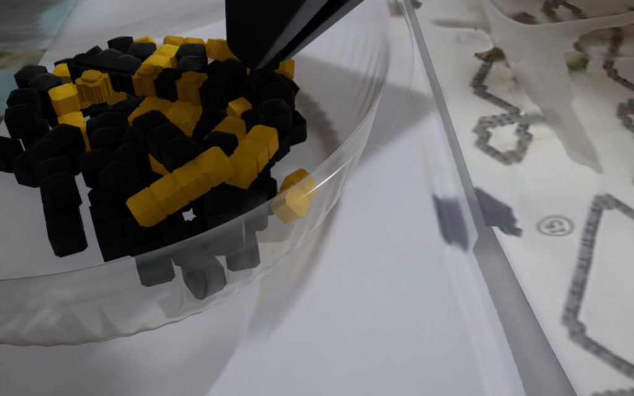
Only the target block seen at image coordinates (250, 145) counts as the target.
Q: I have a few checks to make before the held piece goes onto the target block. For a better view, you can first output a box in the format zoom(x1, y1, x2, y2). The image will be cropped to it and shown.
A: zoom(150, 30, 350, 230)
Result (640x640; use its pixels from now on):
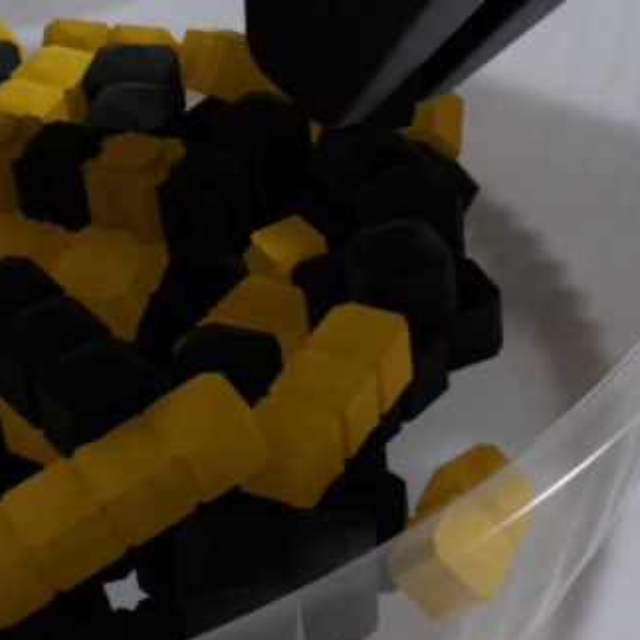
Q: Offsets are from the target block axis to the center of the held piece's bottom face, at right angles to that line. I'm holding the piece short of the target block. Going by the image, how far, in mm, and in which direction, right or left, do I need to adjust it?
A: 5 mm, left
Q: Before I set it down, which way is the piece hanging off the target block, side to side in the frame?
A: Right
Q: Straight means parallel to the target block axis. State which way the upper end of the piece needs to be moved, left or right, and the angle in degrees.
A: Left, 11 degrees
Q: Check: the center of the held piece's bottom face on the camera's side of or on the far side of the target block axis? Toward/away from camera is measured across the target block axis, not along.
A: far side
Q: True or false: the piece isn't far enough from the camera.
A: False
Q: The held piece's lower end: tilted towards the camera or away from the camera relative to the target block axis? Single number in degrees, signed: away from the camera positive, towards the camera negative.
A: -10
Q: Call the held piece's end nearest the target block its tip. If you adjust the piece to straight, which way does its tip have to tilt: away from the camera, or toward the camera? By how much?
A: Away from the camera, 10 degrees
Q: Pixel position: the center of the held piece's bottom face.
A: (353, 113)
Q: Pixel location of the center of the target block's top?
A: (321, 369)
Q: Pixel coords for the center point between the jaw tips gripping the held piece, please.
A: (342, 91)
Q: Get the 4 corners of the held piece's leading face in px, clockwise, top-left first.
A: (281, 103), (359, 88), (424, 123), (346, 139)
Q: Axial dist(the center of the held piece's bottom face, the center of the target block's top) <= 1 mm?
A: no
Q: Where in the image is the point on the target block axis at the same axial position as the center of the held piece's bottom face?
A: (298, 184)
